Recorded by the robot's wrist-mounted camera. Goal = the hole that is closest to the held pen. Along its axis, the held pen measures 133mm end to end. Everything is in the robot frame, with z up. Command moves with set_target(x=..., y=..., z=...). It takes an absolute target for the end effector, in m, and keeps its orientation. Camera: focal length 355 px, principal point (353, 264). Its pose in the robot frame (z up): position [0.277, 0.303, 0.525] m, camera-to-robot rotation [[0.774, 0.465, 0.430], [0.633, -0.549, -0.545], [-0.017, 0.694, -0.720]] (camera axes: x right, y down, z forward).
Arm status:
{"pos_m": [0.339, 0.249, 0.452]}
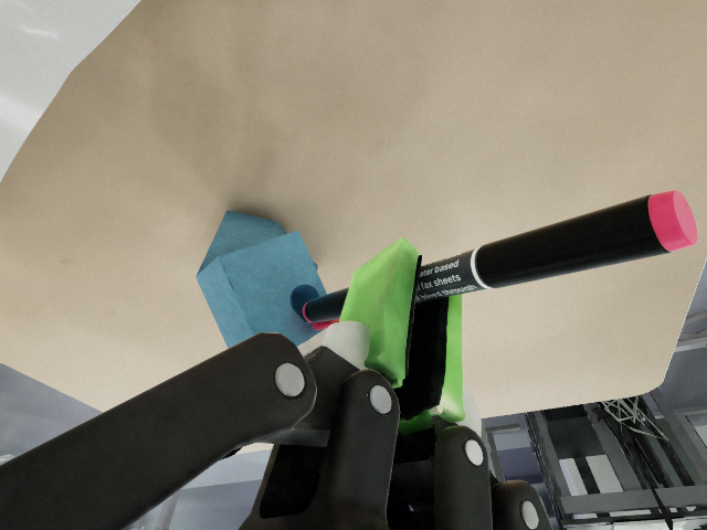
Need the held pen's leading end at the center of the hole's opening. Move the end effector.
set_target(x=0.335, y=0.249, z=0.447)
